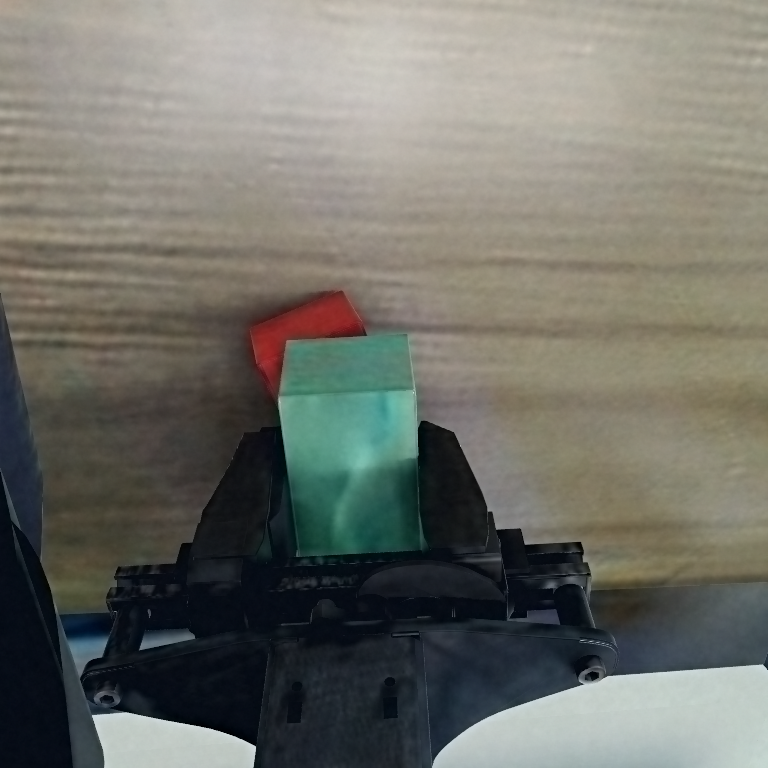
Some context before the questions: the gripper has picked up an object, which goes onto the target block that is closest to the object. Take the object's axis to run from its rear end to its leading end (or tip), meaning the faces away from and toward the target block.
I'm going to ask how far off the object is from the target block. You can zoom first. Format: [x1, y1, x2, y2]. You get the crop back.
[90, 170, 560, 640]
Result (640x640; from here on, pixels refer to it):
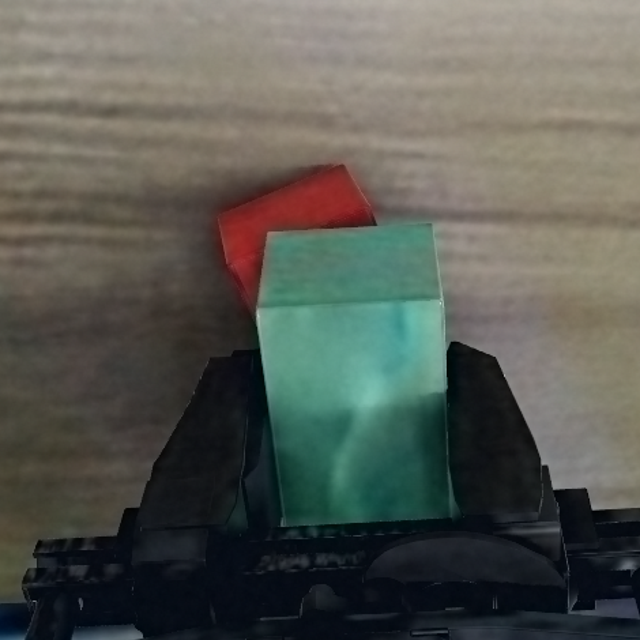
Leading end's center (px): (361, 365)
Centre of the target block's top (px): (354, 361)
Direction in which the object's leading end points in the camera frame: [-0.03, -0.48, 0.88]
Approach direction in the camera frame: [-0.21, -0.37, 0.90]
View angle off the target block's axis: 27.6 deg
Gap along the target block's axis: 8 mm
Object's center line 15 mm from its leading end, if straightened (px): (376, 401)
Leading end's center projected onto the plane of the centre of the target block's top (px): (354, 348)
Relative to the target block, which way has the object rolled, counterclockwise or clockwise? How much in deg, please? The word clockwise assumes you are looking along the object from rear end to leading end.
16.6 deg clockwise
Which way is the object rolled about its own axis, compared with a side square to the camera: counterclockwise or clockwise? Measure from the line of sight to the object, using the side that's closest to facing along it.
Counterclockwise
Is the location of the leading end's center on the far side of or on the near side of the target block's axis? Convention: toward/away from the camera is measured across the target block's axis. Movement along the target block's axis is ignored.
Near side
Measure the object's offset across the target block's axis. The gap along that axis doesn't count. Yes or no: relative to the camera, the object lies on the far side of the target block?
No
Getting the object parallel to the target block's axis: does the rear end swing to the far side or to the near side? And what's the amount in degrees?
2.5 deg to the near side
